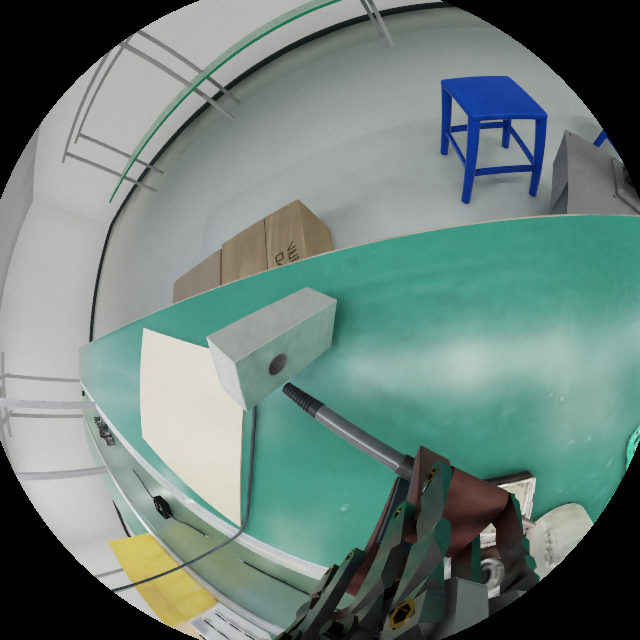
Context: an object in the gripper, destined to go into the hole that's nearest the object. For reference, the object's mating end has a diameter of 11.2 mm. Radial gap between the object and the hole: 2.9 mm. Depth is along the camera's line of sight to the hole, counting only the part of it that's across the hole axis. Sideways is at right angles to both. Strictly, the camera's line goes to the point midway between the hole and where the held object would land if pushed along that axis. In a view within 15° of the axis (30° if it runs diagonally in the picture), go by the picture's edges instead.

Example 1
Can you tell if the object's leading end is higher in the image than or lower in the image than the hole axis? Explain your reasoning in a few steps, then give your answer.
Leading end at (285, 386), hole at (277, 364)
Gap along the axis ≈ 14.2 mm
Pushed straight in, it lands at (271, 376)
Its miss has a component of 12.9 px down in the image
Scale that way ≈ 1.37 px/mm
Offset = 12.9 / 1.37 = 9.4 mm
Answer: Lower

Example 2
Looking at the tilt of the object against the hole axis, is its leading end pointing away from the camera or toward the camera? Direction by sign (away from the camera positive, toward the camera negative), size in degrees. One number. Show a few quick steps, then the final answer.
If it were straight, the object would be seen about 63° from end-on
It's seen about 62° from end-on
Its back end leans 63 - 62 = 1° toward the camera, so its leading end points away from the camera
Answer: 1

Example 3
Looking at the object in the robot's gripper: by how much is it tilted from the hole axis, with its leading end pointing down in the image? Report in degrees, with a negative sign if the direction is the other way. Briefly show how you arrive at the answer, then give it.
Leading end at (285, 386)
50 mm back along its center line: (344, 428)
If it were straight, that would be at (344, 427)
The difference has a component of 0.8 px down in the image
At about 1.6 px/mm, that's 0.8 / 1.6 = 0.5 mm
Its back end leans asin(0.5 / 50) = 1° that way, so its leading end points up in the image
Answer: -1

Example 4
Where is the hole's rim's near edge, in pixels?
(272, 360)

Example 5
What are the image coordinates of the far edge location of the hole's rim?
(282, 368)

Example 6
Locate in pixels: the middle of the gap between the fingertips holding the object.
(421, 473)

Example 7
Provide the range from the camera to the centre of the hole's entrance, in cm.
17.1 cm

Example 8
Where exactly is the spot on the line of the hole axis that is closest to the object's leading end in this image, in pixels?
(292, 374)
